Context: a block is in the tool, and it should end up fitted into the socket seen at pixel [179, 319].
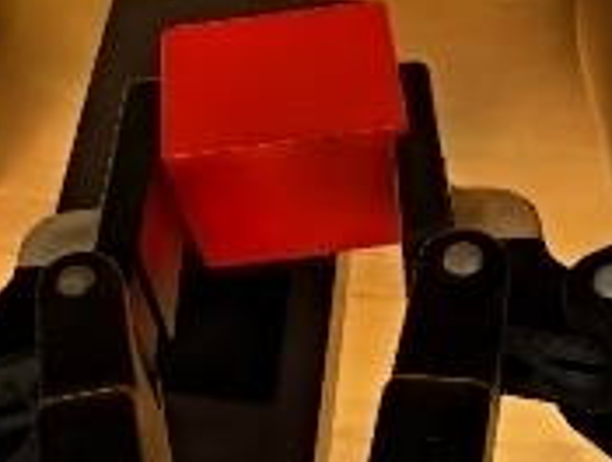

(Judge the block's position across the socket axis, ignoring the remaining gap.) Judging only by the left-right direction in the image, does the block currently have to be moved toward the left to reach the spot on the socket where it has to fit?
Yes
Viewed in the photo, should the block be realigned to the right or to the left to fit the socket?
Left
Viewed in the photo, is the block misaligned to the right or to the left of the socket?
Right
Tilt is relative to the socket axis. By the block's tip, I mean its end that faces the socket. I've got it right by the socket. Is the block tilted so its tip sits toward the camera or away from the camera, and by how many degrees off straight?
Tip toward the camera, 5°
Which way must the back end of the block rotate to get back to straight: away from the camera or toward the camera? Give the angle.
Toward the camera, 5°
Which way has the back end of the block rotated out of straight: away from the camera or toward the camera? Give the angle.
Away from the camera, 5°
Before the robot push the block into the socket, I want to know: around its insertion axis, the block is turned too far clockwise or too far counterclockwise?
Too far counterclockwise
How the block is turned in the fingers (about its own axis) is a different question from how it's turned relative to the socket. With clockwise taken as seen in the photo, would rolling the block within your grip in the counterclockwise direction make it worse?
Yes
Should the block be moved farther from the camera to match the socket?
No
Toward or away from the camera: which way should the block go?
Toward the camera
